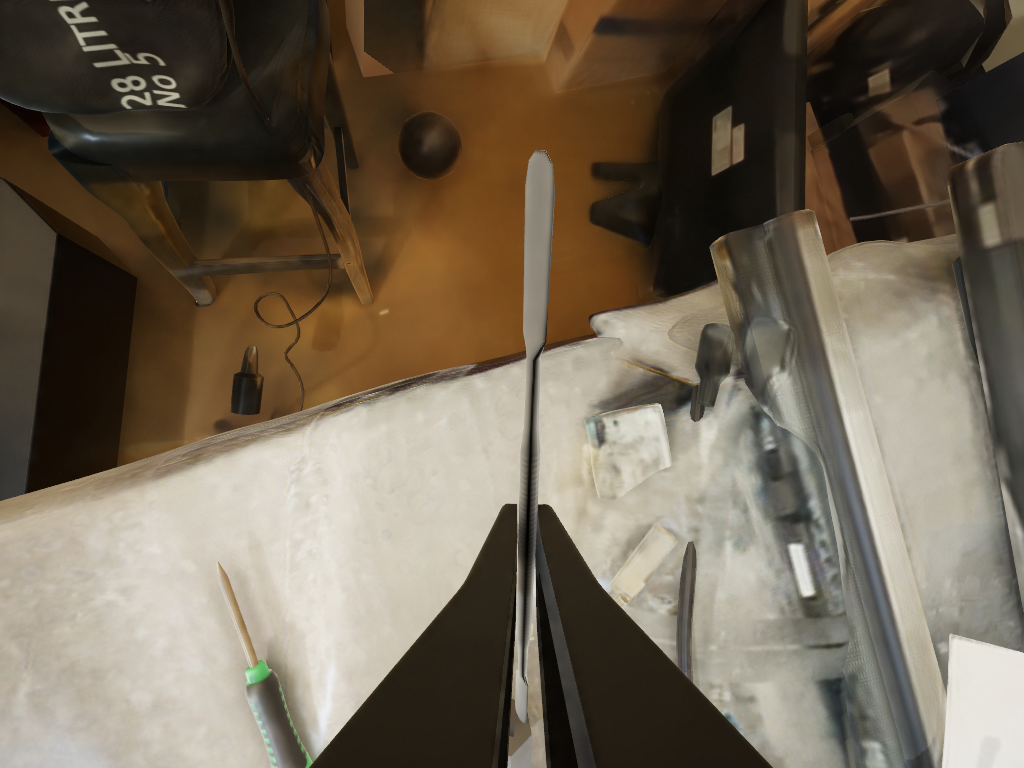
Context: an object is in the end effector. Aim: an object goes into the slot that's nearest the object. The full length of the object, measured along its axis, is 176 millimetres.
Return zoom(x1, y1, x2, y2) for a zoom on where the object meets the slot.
zoom(460, 660, 560, 760)
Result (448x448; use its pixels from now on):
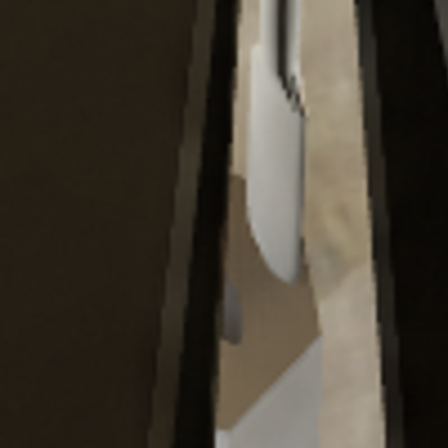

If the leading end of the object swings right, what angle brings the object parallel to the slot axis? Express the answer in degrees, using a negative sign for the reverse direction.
1

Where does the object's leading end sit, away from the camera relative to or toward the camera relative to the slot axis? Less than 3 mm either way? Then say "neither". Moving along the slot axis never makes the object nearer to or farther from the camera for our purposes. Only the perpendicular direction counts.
neither

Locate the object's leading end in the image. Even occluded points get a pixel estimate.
(271, 265)

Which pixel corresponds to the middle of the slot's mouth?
(206, 286)

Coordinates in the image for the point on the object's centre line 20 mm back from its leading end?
(276, 141)

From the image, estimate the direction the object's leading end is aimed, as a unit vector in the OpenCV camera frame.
[0.00, 0.84, 0.54]

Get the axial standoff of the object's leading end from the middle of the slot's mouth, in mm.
0.5 mm

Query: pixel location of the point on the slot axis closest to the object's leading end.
(205, 283)

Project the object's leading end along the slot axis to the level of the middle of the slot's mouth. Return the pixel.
(271, 268)
